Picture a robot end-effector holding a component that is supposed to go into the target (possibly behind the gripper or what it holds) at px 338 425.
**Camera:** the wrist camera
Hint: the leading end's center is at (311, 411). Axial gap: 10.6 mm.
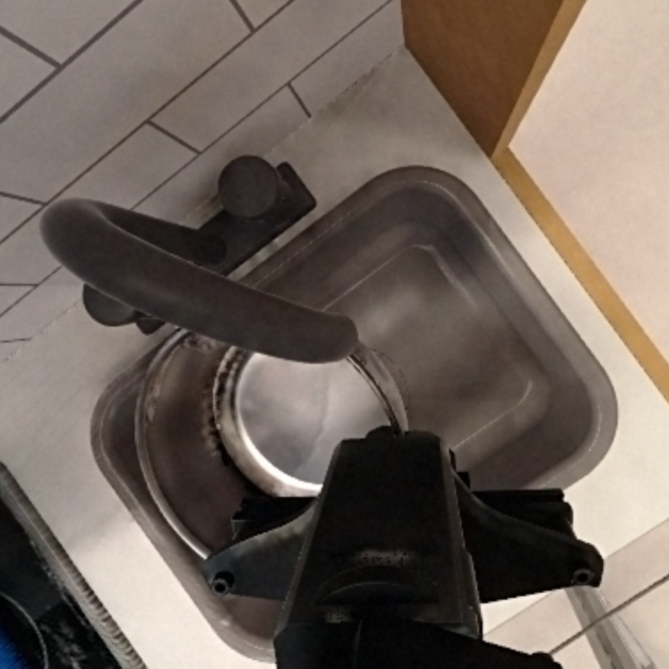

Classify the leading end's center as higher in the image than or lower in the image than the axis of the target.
higher
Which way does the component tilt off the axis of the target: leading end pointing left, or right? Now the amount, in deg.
right, 9 degrees
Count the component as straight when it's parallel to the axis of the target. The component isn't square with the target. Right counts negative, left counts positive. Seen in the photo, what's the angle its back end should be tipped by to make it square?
-9°
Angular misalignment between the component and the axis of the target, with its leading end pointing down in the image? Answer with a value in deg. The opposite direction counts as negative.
-10
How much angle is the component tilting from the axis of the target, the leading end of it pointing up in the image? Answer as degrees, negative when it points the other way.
10
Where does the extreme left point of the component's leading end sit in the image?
(233, 404)
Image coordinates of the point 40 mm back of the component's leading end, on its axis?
(270, 453)
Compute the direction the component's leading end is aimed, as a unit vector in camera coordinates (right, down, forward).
[0.24, -0.21, 0.95]
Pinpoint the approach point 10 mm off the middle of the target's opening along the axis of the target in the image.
(333, 431)
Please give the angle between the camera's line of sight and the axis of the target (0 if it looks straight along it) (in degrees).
20 degrees
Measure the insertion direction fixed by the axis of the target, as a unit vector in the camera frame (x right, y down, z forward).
[0.09, -0.04, 1.00]
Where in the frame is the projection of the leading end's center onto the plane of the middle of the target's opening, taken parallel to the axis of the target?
(316, 406)
